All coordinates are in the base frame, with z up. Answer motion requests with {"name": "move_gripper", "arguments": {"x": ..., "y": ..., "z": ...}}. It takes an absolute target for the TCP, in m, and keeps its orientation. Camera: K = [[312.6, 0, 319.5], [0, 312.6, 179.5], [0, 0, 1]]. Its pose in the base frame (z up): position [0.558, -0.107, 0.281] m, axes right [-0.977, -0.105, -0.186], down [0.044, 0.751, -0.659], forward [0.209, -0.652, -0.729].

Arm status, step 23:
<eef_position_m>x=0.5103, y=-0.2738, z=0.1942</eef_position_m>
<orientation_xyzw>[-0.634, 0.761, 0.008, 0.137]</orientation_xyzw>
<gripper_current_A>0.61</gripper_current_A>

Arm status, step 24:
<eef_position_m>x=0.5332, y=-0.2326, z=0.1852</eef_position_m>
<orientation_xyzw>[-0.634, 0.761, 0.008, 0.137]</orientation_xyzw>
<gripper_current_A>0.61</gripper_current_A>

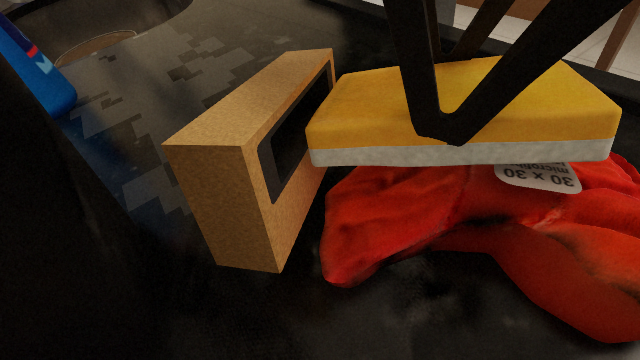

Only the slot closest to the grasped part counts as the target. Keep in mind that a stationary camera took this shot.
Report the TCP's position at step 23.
x=0.5103, y=-0.2738, z=0.1942
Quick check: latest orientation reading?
[-0.634, 0.761, 0.008, 0.137]
